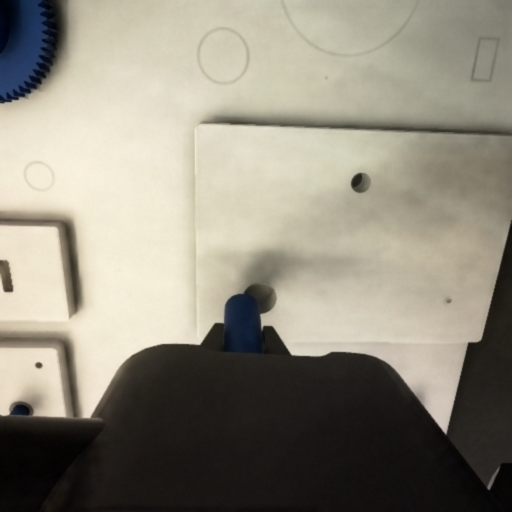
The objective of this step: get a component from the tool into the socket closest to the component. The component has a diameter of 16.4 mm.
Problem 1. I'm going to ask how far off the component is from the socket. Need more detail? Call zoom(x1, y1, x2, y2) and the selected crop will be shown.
zoom(170, 240, 300, 370)
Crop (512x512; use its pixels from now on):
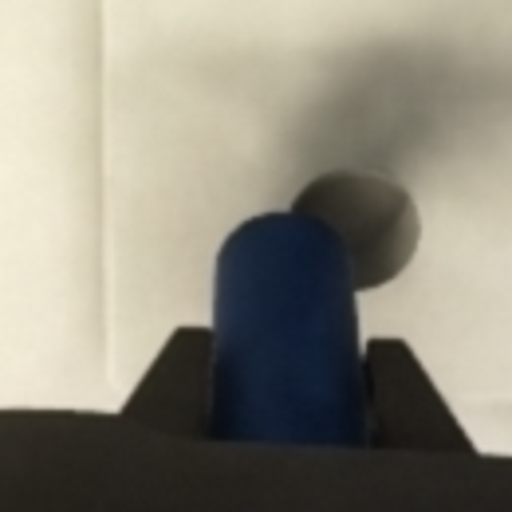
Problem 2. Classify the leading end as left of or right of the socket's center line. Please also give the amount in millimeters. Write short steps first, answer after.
Leading end at [283, 268], socket at [353, 230]
Gap along the axis ≈ 11.1 mm
Pushed straight in, it lands at [282, 228]
Its miss has a component of 70.6 px left
Scale that way ≈ 7.98 px/mm
Offset = 70.6 / 7.98 = 8.8 mm
Answer: Left, 8.8 mm
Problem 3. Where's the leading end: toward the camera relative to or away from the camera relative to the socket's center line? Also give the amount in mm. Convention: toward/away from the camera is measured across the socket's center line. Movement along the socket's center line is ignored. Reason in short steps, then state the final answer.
Leading end at [283, 268], socket at [353, 230]
Gap along the axis ≈ 11.1 mm
Pushed straight in, it lands at [282, 228]
Its miss has a component of 7.9 px toward the camera
Scale that way ≈ 7.25 px/mm
Offset = 7.9 / 7.25 = 1.1 mm
Answer: Toward, 1.1 mm
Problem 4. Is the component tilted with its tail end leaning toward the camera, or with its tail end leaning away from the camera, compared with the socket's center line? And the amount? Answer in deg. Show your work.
If it were straight, the component would be seen about 27° from end-on
It's seen about 33° from end-on
Its tail end leans 33 - 27 = 6° away from the camera, so its leading end points toward the camera
Answer: Away, 6 deg
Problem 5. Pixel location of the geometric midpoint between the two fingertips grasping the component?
[274, 367]
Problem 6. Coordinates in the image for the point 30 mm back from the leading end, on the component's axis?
[287, 428]
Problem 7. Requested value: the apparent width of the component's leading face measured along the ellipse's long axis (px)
138 px
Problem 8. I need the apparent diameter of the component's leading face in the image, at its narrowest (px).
117 px
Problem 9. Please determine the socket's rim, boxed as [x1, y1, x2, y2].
[286, 169, 420, 290]
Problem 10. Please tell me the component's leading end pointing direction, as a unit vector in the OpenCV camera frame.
[-0.04, -0.43, 0.90]
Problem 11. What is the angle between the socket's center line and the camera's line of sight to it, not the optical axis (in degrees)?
25 deg
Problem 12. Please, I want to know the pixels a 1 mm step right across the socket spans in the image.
8.0
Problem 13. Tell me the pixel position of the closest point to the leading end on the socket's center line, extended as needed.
[358, 270]
